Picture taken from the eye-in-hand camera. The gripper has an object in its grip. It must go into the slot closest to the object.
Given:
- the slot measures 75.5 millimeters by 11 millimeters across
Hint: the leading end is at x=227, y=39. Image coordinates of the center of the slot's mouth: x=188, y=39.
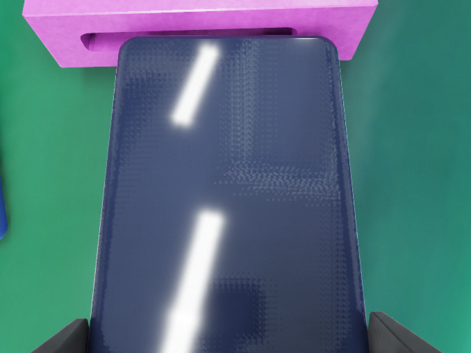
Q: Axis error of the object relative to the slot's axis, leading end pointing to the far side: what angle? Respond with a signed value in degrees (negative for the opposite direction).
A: 0
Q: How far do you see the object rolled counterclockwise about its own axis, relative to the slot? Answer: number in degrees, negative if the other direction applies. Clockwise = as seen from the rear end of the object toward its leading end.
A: -1
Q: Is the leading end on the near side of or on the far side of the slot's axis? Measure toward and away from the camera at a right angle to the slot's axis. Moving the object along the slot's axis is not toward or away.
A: near side
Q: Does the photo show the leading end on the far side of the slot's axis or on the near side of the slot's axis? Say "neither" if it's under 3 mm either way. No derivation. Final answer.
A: near side
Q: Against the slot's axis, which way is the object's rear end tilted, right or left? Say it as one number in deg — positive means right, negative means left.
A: -1
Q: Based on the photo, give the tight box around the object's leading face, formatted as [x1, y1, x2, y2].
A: [126, 32, 329, 47]
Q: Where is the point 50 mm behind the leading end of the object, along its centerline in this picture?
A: x=227, y=181
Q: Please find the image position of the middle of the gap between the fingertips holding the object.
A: x=226, y=334
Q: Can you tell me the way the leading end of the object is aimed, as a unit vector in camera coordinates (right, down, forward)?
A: [0.01, -0.94, 0.34]
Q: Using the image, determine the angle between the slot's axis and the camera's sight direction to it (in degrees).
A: 55 degrees
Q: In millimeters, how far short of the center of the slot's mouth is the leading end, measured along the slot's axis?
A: 2.8 mm
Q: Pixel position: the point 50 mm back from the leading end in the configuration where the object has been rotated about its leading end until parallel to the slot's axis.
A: x=229, y=181
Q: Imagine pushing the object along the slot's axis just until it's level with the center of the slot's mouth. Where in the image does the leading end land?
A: x=227, y=33
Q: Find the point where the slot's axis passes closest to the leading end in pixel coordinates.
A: x=188, y=46
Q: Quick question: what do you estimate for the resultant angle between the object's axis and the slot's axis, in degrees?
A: 1 degree
